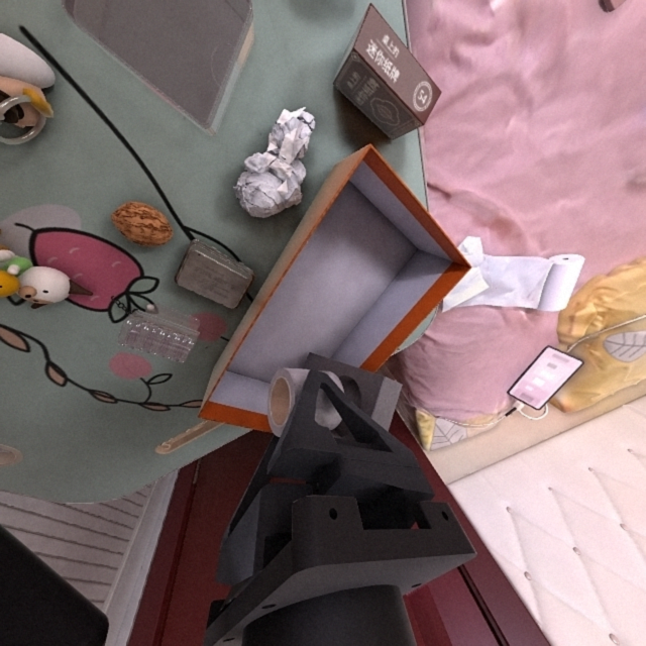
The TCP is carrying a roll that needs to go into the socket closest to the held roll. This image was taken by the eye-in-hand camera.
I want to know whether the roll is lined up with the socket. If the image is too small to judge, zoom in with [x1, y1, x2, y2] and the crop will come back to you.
[240, 320, 400, 480]
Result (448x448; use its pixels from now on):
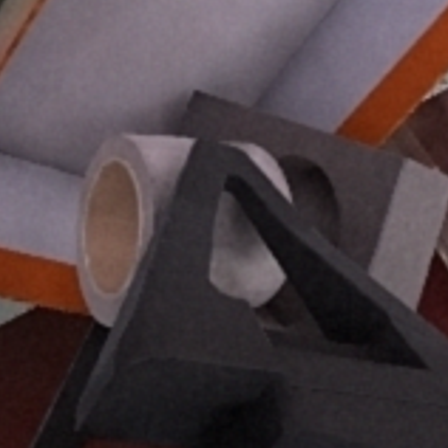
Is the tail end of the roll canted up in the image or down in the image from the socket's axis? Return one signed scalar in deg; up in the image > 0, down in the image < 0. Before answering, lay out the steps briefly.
Leading end at (244, 221)
30 mm back along its center line: (154, 224)
If it were straight, that would be at (159, 195)
The difference has a component of 29.0 px down in the image
At about 3.96 px/mm, that's 29.0 / 3.96 = 7.3 mm
Its tail end leans asin(7.3 / 30) = 14° that way, so its leading end points up in the image
Final answer: -14
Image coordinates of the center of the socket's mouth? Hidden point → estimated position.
(278, 235)
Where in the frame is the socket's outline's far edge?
(231, 221)
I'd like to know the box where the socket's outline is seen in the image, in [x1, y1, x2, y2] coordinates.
[227, 155, 340, 328]
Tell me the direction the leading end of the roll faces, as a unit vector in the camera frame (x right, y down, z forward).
[0.80, 0.19, 0.56]
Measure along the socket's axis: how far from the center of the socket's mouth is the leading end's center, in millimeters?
16.8 mm
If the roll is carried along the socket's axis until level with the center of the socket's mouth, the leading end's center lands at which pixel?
(285, 234)
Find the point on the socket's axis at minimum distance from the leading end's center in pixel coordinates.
(237, 223)
